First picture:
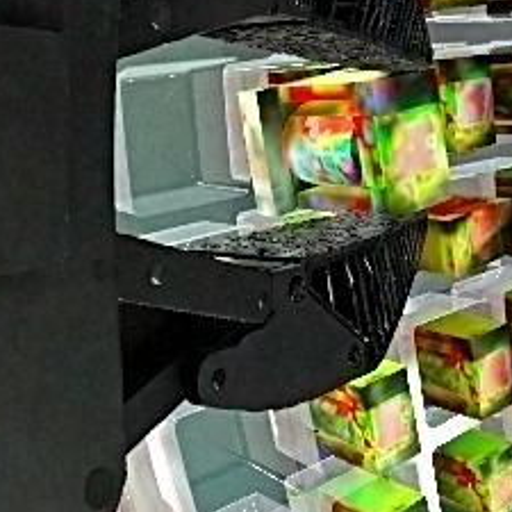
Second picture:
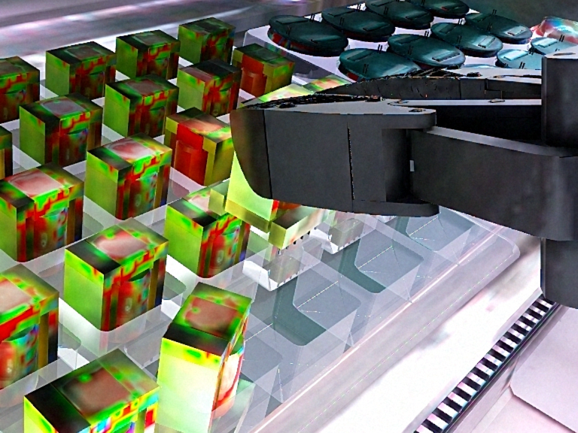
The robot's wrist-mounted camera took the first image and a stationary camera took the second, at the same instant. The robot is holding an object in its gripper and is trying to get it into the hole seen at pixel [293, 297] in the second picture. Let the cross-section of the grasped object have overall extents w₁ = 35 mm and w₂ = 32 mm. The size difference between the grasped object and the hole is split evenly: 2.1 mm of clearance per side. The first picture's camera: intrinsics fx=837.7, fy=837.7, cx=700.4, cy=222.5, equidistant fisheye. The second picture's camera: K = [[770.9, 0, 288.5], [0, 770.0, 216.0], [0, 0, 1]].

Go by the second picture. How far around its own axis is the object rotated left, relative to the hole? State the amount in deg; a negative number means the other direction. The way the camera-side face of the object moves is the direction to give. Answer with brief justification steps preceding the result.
Across its leading end, its midline runs from x=235, y=207 to x=298, y=241
Matched to the hole, that would run from x=237, y=206 to x=296, y=243
So it's rolled about 5° right
=> -5

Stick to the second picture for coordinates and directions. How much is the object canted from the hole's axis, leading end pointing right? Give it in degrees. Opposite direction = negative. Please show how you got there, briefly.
Leading end at x=266, y=224
10 mm back along its center line: x=270, y=202
If it were straight, that would be at x=270, y=202
The difference has a component of 0.1 px right
At about 2.61 px/mm, that's 0.1 / 2.61 = 0.0 mm
Its back end leans asin(0.0 / 10) = 0° that way
=> 0

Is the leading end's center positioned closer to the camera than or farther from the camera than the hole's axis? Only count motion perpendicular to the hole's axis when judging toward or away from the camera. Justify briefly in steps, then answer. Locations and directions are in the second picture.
The second picture: leading end at x=266, y=224, hole at x=293, y=297
The first picture: leading end at x=291, y=138, hole at x=188, y=135
Let g be the gap along the axis, d the offset away from the second picture's camera, and s the offset to the right in the second picture
s ≈ -16.2 mm
In the second picture it looks 25.2 mm out along the axis: 0.79 g + 0.61 d + 0.02 s = 25.2
In the first picture it looks 0.7 mm across the axis (down is positive): 0.76 d + 0.66 s = 0.7
Solving: g = 20.7 mm, d = 15.0 mm
=> Farther

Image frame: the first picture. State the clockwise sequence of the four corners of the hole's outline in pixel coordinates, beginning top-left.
x=118, y=68, x=243, y=56, x=255, y=195, x=134, y=221

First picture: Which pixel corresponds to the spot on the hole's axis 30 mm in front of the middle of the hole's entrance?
x=239, y=135

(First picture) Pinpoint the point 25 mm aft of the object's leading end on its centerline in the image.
x=344, y=140

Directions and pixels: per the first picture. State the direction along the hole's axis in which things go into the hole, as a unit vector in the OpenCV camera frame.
[-0.87, -0.08, 0.48]

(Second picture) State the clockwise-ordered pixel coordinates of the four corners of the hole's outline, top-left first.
x=220, y=291, x=286, y=253, x=364, y=303, x=300, y=348

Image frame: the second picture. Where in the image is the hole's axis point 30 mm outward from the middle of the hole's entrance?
x=308, y=234

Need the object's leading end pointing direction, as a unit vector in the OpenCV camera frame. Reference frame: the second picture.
[-0.18, 0.83, 0.53]

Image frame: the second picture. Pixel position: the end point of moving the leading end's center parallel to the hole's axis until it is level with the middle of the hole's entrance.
x=258, y=266

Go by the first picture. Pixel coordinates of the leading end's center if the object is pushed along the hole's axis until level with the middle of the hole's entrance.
x=254, y=138

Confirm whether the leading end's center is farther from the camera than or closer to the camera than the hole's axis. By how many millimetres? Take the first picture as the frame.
22.1 mm farther
